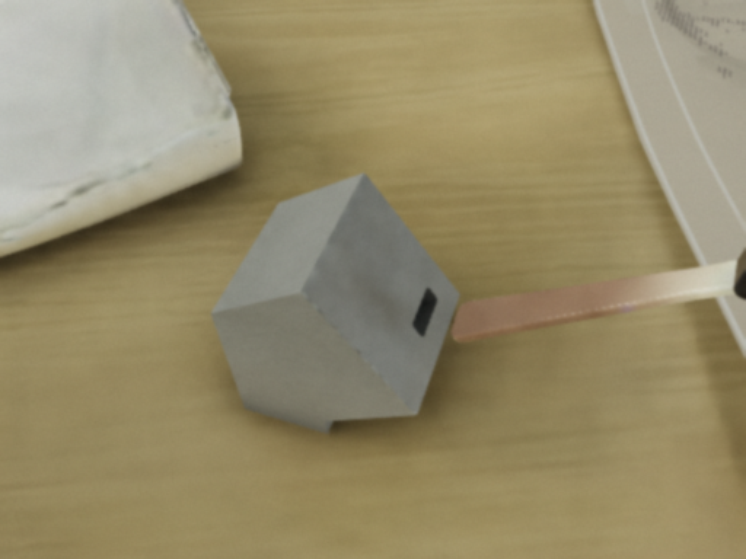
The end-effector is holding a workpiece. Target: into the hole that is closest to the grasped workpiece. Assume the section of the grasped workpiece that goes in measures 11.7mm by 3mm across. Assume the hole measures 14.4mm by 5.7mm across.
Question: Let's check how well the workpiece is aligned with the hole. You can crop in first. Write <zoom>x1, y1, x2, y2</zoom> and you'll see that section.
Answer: <zoom>370, 180, 630, 440</zoom>
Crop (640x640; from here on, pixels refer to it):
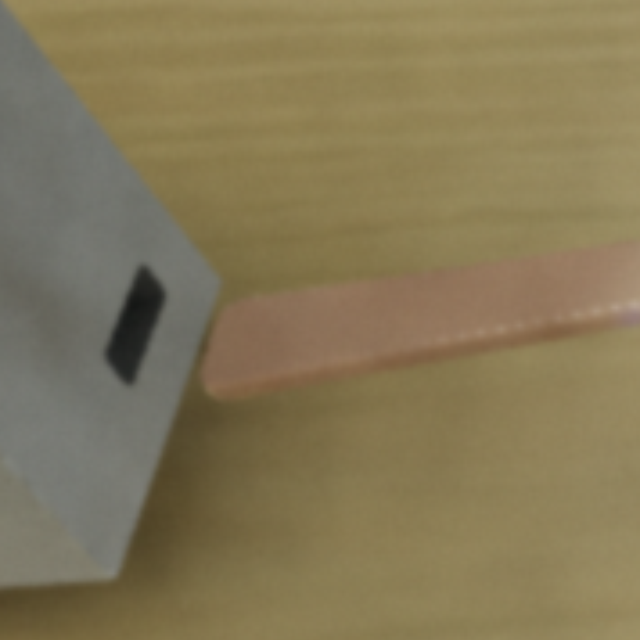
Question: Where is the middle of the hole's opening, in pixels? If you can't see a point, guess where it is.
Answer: (136, 324)
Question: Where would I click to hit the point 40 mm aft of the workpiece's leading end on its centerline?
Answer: (581, 290)
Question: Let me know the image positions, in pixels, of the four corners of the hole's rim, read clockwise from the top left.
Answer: (141, 260), (167, 292), (130, 390), (102, 357)
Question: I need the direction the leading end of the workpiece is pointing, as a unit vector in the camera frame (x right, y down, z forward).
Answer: [-0.75, 0.18, 0.64]
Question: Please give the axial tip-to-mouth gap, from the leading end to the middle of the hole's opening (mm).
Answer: 14.7 mm
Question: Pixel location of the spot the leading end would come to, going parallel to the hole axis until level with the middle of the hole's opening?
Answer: (101, 370)
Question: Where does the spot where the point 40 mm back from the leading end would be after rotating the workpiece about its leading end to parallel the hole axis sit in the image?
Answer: (582, 292)
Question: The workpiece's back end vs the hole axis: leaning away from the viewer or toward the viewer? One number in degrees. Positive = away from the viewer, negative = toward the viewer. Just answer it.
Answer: 0
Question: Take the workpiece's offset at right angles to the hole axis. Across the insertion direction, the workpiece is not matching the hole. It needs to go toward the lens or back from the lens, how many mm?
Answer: Back from the lens, 7.8 mm.
